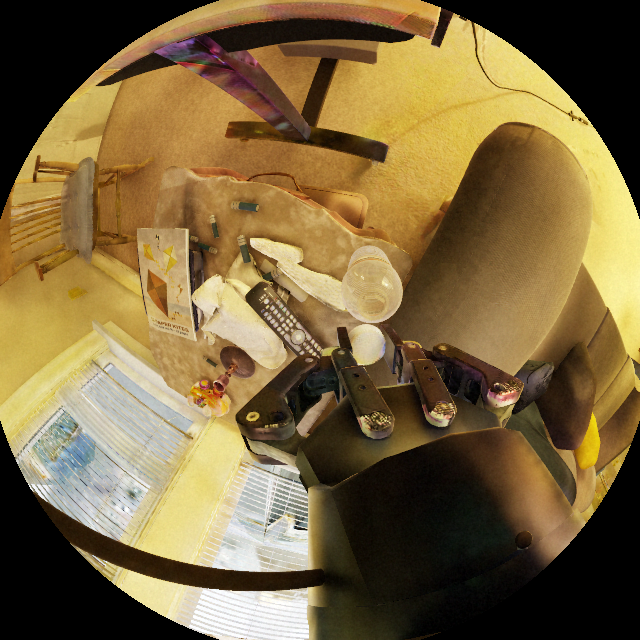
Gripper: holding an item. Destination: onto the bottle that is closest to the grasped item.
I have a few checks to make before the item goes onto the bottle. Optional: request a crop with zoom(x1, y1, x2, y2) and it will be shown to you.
zoom(320, 280, 420, 380)
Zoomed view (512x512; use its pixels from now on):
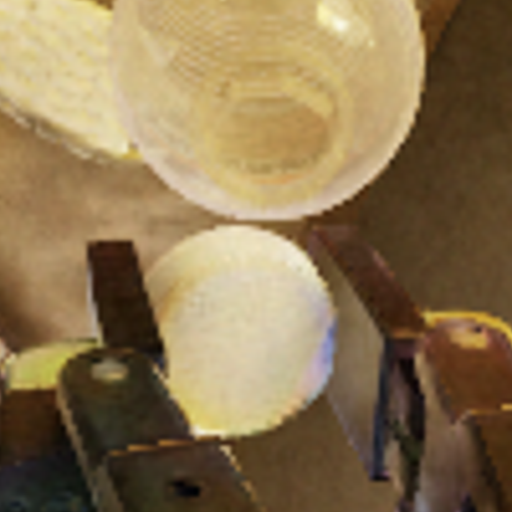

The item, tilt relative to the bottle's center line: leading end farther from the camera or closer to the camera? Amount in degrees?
5° farther

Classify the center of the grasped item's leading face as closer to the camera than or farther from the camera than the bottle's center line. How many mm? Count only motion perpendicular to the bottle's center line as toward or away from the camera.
10.9 mm farther

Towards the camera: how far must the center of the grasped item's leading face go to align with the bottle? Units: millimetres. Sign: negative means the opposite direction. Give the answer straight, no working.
10.9

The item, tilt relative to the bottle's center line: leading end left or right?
Left

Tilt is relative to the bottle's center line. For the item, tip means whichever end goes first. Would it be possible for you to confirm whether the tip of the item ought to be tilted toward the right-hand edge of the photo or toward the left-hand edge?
It ought to be tilted toward the right-hand edge.
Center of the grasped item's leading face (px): [228, 318]
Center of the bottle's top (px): [273, 150]
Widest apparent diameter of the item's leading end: 199 px
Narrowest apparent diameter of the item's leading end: 174 px
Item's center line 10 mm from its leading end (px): [241, 350]
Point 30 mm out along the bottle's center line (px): [279, 232]
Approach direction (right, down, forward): [0.18, -0.44, 0.88]
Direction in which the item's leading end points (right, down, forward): [-0.01, -0.35, 0.94]
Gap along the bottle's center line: 36.0 mm
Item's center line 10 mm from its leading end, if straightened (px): [227, 356]
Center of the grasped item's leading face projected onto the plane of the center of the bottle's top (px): [230, 209]
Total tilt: 13°
